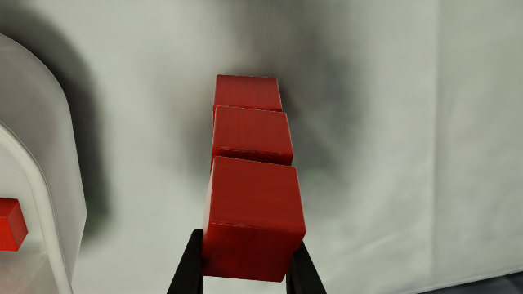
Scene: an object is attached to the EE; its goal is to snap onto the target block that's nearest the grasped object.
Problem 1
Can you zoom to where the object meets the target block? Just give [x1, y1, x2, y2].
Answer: [170, 80, 370, 280]
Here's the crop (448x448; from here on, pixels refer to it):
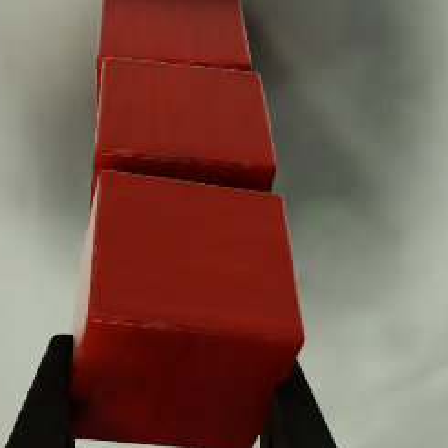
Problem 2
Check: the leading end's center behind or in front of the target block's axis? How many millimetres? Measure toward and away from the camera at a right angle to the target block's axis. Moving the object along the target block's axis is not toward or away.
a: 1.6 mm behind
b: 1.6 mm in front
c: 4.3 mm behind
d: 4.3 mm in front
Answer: a
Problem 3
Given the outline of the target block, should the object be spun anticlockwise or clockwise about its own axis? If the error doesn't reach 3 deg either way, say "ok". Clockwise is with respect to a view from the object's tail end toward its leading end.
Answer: anticlockwise
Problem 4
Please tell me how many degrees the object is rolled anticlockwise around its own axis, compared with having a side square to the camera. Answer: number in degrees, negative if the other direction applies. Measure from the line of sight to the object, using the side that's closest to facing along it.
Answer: -12
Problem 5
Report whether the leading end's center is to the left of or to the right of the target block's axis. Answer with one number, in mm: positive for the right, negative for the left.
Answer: -0.3
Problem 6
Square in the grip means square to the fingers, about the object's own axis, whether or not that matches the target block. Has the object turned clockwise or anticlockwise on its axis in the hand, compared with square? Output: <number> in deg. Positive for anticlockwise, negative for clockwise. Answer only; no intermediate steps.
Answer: -10
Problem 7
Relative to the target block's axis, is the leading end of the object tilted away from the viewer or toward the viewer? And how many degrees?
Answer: 4 deg toward
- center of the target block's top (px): [176, 227]
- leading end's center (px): [175, 243]
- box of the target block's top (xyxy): [81, 148, 280, 294]
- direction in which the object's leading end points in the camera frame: [-0.04, -0.65, 0.76]
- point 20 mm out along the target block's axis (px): [178, 310]
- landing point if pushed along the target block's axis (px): [174, 233]
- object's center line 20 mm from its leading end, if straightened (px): [177, 329]
